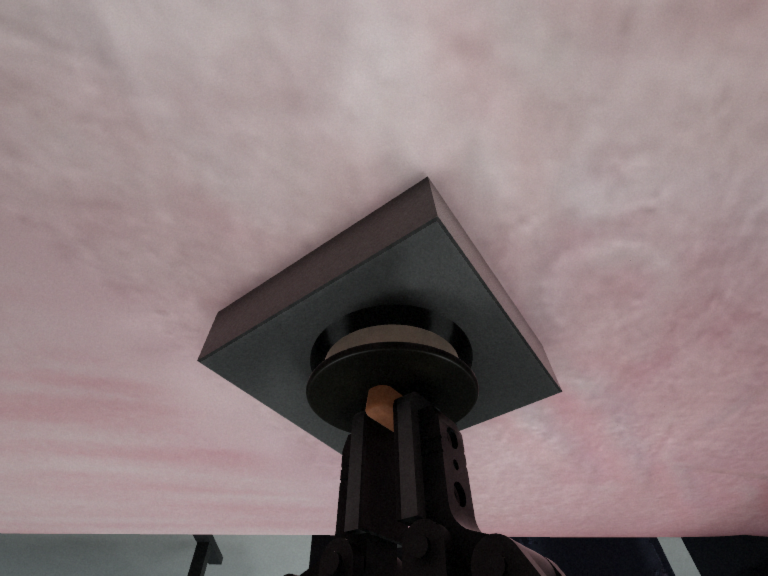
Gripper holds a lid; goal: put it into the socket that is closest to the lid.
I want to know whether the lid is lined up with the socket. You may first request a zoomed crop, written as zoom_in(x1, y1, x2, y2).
zoom_in(270, 140, 570, 440)
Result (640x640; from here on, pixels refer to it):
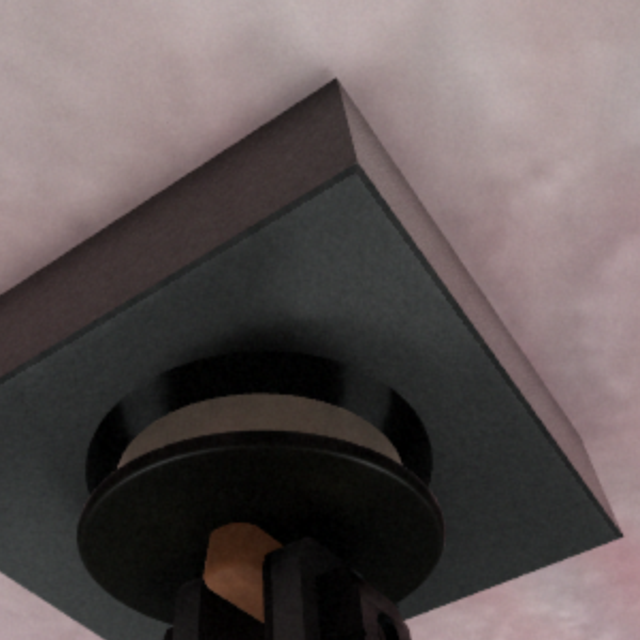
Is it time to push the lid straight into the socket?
Not yet. Tilt the lid's rear end 5.1° closer to the camera, pivoting on its leading end. Shift the lid 2.5 mm farther from the camera. Then slide it straight in.
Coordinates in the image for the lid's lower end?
(259, 484)
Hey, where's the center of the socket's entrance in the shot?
(259, 479)
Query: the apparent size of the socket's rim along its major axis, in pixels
346
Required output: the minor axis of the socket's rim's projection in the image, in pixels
228
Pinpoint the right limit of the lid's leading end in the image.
(402, 480)
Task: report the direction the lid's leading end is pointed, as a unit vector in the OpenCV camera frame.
[0.00, -0.70, 0.71]
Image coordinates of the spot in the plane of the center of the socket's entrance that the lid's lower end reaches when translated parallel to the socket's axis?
(259, 470)
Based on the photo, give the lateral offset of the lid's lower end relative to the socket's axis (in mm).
2.5
